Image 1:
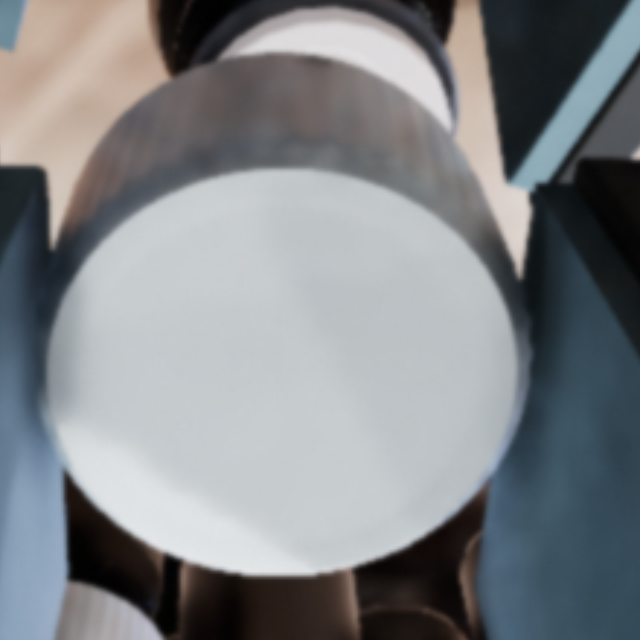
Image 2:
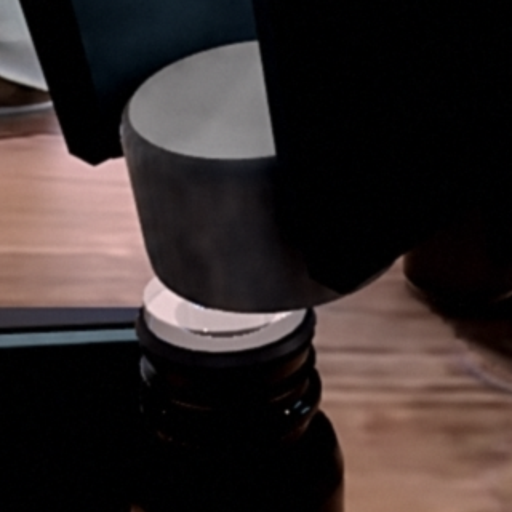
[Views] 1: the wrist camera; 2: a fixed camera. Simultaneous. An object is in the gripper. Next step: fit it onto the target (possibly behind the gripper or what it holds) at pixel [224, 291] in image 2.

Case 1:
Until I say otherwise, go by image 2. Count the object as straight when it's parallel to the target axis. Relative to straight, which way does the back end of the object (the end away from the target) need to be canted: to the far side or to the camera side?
Far side
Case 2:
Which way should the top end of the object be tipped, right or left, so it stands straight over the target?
It should be tipped right.
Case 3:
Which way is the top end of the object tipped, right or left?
It's tipped left.
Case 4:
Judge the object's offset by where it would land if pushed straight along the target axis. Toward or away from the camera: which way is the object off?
Away from the camera
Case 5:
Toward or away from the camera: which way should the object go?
Toward the camera
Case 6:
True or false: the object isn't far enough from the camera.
False
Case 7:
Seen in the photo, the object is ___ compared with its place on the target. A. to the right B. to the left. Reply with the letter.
A
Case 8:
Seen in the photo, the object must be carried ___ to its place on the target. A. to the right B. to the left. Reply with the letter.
B
